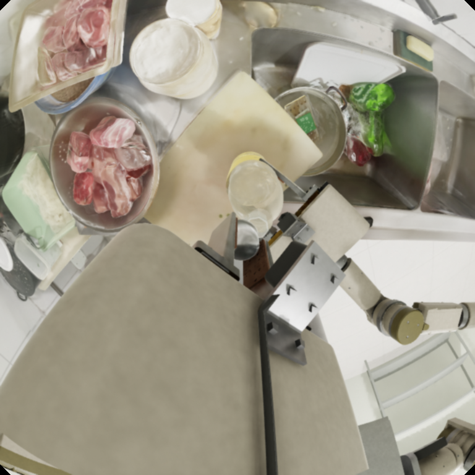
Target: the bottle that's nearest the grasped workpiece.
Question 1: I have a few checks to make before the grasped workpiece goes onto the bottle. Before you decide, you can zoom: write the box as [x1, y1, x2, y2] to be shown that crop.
[200, 180, 300, 280]
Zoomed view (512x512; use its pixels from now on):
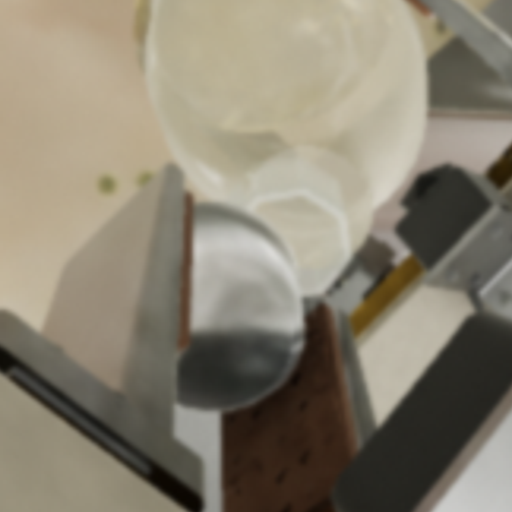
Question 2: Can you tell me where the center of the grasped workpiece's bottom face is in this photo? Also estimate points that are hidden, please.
x=211, y=280
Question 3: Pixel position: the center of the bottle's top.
x=290, y=247
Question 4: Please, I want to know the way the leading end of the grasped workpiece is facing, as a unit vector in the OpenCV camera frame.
[0.02, -0.49, 0.87]
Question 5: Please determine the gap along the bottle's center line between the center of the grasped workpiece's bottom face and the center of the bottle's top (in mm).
22
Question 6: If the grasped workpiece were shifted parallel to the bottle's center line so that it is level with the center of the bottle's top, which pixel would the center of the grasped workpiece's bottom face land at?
x=210, y=224
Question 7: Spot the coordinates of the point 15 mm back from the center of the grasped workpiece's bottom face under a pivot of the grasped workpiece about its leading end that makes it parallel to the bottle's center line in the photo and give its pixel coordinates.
x=211, y=325
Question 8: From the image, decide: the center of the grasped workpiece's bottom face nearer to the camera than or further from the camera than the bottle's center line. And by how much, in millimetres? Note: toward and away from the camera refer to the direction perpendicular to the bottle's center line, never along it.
6 mm nearer
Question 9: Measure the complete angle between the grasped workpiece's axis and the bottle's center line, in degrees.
1
